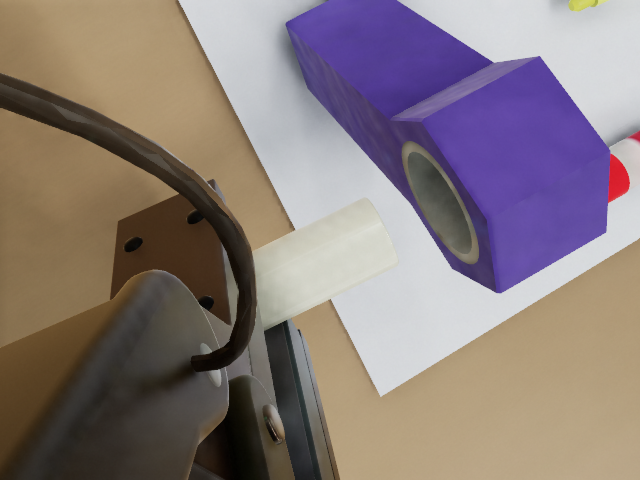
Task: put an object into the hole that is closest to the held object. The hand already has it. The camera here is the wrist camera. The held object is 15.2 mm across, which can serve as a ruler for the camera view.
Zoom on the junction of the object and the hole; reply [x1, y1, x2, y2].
[170, 60, 530, 420]
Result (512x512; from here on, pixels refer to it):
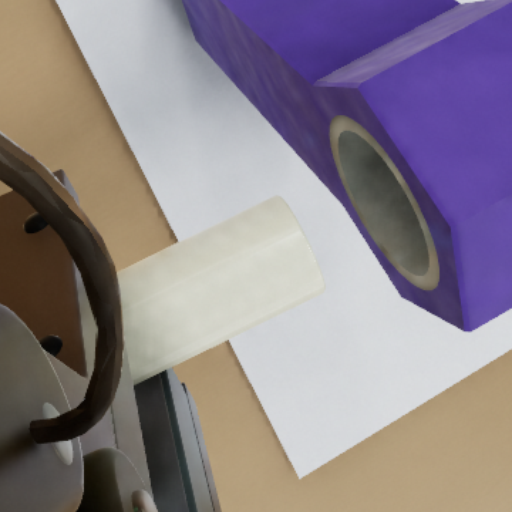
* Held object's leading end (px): (301, 242)
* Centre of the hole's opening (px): (381, 204)
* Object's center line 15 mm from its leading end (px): (205, 289)
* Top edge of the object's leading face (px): (277, 194)
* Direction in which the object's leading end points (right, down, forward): [0.90, -0.44, 0.04]
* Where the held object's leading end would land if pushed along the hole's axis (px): (353, 213)
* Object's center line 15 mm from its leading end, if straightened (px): (208, 294)

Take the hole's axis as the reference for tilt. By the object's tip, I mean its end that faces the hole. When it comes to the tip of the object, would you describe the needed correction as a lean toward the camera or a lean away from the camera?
Away

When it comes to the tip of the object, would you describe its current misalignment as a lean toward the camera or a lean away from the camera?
Toward

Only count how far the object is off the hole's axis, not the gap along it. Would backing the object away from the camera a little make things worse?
Yes

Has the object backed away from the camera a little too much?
Yes
